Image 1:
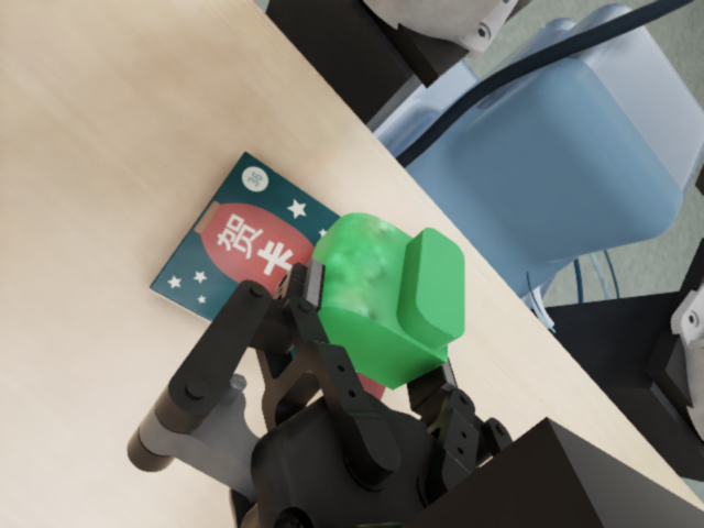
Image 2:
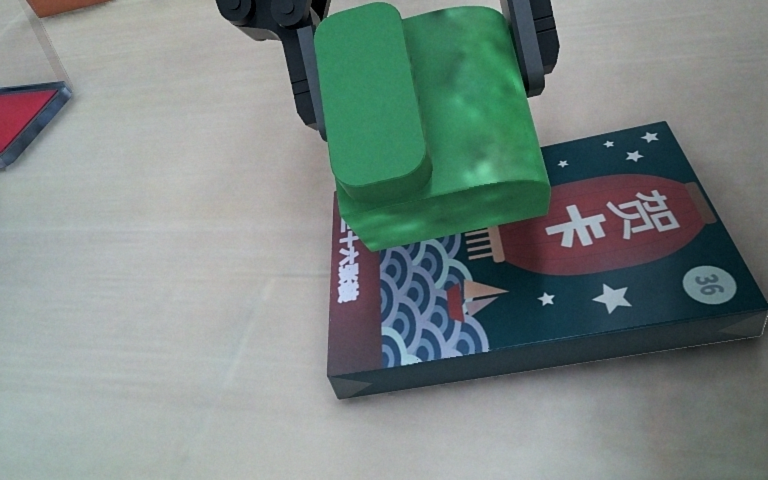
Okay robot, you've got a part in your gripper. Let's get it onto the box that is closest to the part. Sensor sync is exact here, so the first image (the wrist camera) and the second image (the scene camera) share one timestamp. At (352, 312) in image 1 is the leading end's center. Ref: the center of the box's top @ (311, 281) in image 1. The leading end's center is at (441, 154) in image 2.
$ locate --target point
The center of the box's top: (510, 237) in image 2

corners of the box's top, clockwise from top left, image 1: (244, 149), (431, 276), (377, 411), (147, 287)
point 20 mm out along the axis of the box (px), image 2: (504, 201)
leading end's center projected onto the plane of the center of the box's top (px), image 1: (327, 317)
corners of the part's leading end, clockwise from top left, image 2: (347, 101), (508, 60), (548, 214), (370, 252)

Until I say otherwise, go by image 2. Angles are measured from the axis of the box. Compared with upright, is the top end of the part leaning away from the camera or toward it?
toward
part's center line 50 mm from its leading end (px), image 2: (419, 79)

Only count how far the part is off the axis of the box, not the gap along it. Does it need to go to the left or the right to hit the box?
right

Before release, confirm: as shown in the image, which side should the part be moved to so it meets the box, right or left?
Right
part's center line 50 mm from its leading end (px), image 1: (414, 262)
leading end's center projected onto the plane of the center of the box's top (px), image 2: (457, 220)

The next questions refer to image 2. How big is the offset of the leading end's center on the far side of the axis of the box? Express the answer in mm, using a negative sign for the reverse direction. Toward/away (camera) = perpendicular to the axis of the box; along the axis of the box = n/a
14.2

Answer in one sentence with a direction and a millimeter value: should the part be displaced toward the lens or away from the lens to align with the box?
It should be displaced 14.2 mm toward the lens.
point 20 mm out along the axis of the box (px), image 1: (323, 275)
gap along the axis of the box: 36.2 mm

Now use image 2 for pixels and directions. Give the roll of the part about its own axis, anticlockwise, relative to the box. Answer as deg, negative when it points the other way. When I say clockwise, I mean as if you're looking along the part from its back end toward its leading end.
1.4
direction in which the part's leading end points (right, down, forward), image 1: [-0.54, 0.52, 0.66]
